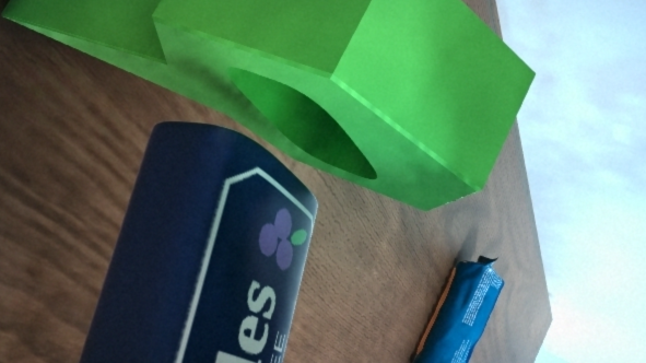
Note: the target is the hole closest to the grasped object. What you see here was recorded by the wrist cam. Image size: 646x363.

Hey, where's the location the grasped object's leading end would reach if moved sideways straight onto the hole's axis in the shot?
(278, 185)
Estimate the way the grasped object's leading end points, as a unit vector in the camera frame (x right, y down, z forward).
[0.20, -0.93, 0.32]
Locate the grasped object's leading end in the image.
(243, 167)
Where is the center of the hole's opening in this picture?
(307, 129)
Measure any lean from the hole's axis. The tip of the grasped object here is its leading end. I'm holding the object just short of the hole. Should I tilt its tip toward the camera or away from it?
Toward the camera.
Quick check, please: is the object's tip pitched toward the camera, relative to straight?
No
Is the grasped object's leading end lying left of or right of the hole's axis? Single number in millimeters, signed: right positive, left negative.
-7.0
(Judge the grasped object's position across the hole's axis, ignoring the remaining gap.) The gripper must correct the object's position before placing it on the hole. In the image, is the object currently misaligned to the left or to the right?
To the left
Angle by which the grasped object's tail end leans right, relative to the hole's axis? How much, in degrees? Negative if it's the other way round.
+13
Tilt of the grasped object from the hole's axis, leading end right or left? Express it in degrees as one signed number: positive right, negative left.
-13
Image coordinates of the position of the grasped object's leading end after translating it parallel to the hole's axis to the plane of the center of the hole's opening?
(273, 111)
